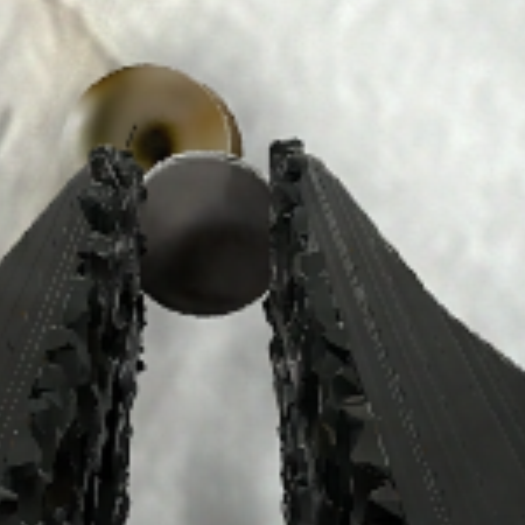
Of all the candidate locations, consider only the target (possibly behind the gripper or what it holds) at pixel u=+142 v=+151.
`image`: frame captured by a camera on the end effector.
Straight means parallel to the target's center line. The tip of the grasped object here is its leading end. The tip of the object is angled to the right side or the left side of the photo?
It is angled to the left side.
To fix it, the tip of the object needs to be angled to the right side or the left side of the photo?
It needs to be angled to the right side.
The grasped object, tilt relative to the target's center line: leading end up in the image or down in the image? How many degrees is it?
up, 15°
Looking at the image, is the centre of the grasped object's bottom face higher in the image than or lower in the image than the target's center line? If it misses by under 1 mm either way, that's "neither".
lower
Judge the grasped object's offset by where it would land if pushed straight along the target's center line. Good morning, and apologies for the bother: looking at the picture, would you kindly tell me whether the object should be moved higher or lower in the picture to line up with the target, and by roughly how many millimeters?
Higher, by 10.4 mm
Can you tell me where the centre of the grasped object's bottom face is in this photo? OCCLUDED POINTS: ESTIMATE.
[205, 229]
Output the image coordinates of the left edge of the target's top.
[58, 151]
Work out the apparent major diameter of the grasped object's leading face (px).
163 px
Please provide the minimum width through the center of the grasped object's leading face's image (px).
154 px
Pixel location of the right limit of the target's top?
[230, 150]
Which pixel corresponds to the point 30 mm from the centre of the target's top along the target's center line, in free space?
[56, 127]
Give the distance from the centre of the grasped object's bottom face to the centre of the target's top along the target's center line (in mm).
25.0 mm
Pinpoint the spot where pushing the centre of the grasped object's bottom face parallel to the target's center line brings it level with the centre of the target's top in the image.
[252, 229]
